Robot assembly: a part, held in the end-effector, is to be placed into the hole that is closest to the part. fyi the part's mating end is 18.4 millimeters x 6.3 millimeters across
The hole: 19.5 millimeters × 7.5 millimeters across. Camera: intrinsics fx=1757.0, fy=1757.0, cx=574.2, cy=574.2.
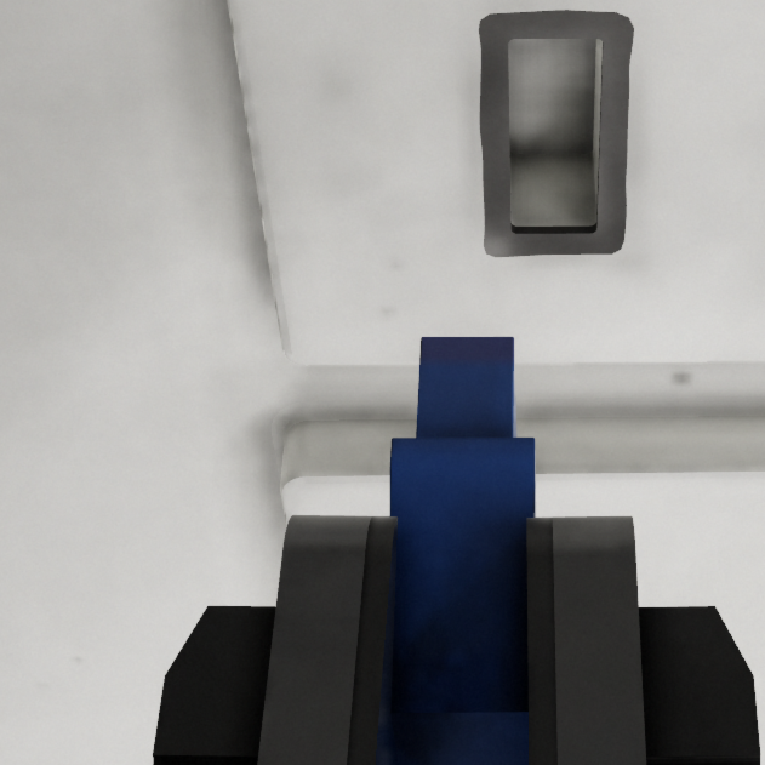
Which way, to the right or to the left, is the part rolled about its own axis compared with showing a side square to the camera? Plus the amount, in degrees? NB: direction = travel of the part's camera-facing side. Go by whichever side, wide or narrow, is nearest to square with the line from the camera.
Left, 3°

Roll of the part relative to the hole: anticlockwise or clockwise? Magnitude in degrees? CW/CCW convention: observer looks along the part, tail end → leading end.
0°

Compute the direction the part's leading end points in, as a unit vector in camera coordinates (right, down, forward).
[-0.01, -0.82, 0.57]

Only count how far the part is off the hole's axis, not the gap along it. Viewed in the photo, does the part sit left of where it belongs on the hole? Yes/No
Yes

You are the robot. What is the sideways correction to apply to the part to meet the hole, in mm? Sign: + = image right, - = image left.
+6.5 mm

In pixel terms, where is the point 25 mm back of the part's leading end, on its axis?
[464, 727]

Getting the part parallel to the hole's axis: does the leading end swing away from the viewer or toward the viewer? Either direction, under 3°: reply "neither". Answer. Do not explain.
Away

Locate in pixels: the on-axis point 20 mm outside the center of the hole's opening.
[560, 311]

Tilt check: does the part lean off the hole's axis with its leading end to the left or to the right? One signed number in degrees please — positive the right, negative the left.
1

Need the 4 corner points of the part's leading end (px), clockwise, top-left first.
[420, 337], [514, 336], [518, 500], [436, 501]

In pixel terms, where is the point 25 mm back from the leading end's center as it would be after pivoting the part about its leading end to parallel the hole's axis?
[469, 713]

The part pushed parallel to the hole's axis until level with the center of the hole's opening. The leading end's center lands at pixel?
[475, 166]

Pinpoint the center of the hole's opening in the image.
[554, 141]

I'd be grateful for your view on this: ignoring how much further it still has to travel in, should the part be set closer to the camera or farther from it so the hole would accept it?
closer

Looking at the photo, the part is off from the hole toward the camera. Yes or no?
No

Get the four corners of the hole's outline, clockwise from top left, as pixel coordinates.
[506, 37], [604, 37], [597, 233], [510, 234]

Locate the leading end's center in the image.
[472, 423]
